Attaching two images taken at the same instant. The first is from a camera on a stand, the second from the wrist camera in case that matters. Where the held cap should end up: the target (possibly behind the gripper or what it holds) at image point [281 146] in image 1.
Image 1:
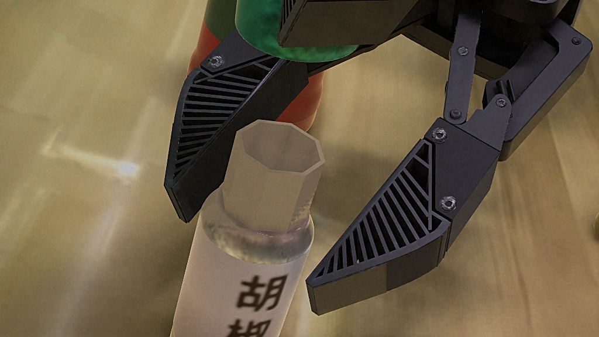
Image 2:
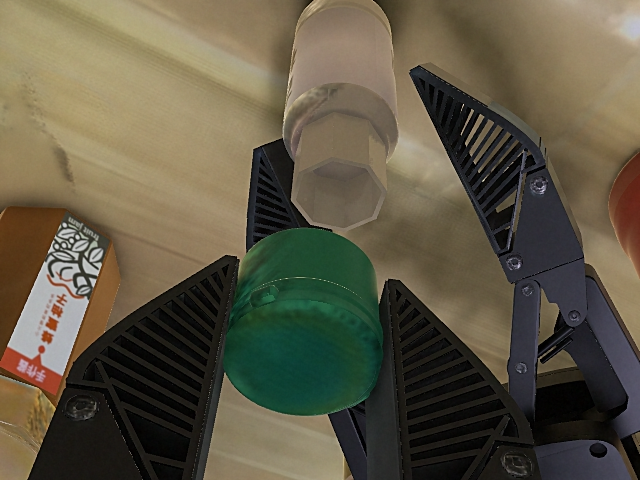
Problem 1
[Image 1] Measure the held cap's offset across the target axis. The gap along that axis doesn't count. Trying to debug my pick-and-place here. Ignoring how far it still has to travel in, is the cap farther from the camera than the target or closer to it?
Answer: Closer
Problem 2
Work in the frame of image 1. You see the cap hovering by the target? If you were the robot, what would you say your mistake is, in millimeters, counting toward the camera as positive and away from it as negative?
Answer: +10.7 mm
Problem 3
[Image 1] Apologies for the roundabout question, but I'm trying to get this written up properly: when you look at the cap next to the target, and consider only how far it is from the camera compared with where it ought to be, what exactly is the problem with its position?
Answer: It's too close to the camera
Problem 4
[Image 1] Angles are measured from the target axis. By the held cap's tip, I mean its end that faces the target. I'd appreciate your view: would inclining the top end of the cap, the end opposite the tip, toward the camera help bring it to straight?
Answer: No
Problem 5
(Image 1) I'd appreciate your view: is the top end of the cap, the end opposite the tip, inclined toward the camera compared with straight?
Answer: Yes
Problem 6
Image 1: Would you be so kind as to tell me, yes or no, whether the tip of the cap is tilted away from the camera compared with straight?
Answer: Yes
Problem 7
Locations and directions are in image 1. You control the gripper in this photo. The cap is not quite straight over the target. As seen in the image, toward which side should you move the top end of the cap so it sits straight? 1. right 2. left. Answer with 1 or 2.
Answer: 1
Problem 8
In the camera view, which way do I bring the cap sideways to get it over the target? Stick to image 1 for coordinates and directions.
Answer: To the right
